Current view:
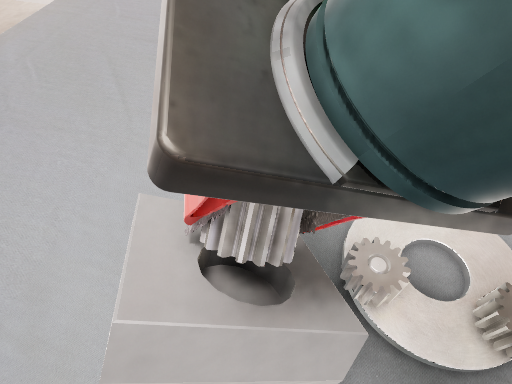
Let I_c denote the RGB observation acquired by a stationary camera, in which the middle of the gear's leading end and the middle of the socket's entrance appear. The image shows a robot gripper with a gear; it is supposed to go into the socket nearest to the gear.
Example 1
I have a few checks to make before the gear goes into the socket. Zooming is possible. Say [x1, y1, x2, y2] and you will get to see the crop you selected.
[80, 160, 280, 360]
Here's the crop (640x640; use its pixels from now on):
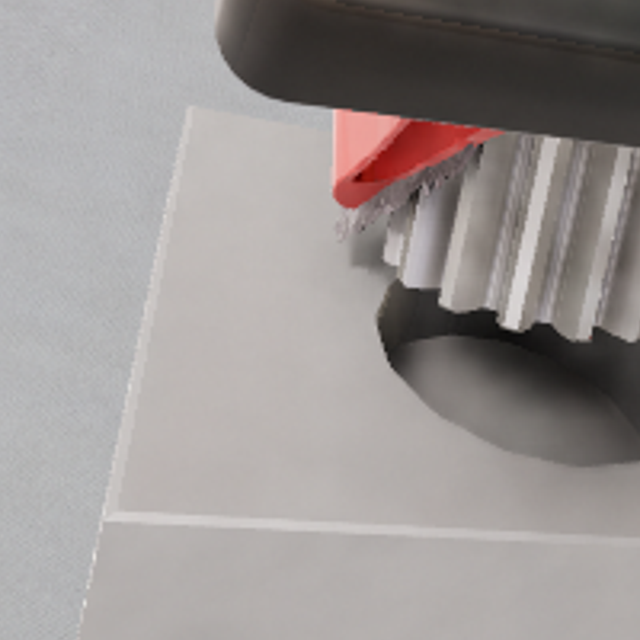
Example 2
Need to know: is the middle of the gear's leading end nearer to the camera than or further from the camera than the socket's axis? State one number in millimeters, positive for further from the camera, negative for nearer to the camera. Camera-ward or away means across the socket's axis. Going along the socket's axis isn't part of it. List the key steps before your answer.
Leading end at [533, 279], socket at [536, 348]
Gap along the axis ≈ 9.3 mm
Pushed straight in, it lands at [514, 333]
Its miss has a component of 5.8 px further from the camera
Scale that way ≈ 3.87 px/mm
Offset = 5.8 / 3.87 = 1.5 mm
Answer: 1.5
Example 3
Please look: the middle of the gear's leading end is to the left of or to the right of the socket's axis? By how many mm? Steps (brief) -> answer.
Leading end at [533, 279], socket at [536, 348]
Gap along the axis ≈ 9.3 mm
Pushed straight in, it lands at [514, 333]
Its miss has a component of 25.9 px to the left
Scale that way ≈ 7.04 px/mm
Offset = 25.9 / 7.04 = 3.7 mm
Answer: 3.7 mm left
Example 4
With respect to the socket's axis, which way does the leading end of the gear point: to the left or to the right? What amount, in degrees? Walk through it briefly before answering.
Leading end at [533, 279]
20 mm back along its center line: [563, 142]
If it were straight, that would be at [579, 154]
The difference has a component of 19.5 px to the left
At about 7.39 px/mm, that's 19.5 / 7.39 = 2.6 mm
Its rear end leans asin(2.6 / 20) = 7° that way, so its leading end points to the right
Answer: 7° right
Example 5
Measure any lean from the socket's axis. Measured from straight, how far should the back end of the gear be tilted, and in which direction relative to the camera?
11°, toward the camera
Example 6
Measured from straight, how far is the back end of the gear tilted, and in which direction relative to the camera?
11°, away from the camera
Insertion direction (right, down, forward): [-0.31, 0.89, 0.33]
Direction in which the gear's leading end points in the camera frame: [-0.21, 0.97, 0.14]
